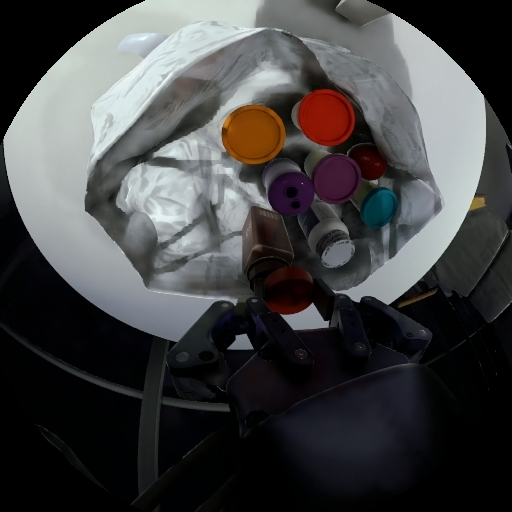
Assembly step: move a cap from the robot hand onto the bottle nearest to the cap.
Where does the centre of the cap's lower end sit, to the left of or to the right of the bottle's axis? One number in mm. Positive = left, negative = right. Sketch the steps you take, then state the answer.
Leading end at x=288, y=286, bottle at x=270, y=284
Gap along the axis ≈ 7.1 mm
Pushed straight on, it lands at x=286, y=280
Its miss has a component of 16.5 px right
Scale that way ≈ 1.12 px/mm
Offset = 16.5 / 1.12 = 14.7 mm
Answer: -14.7
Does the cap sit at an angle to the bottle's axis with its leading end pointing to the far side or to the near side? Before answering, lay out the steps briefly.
Leading end at x=288, y=286
10 mm back along its center line: x=289, y=294
If it were straight, that would be at x=289, y=295
The difference has a component of 1.1 px to the near side
At about 0.69 px/mm, that's 1.1 / 0.69 = 1.6 mm
Its rear end leans asin(1.6 / 10) = 9° that way, so its leading end points to the far side
Answer: far side
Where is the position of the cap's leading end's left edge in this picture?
x=263, y=291
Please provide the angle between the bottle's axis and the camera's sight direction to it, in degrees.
51
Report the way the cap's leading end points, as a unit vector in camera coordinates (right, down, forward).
[-0.01, -0.54, 0.84]
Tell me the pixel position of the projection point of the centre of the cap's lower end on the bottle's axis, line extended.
x=271, y=290
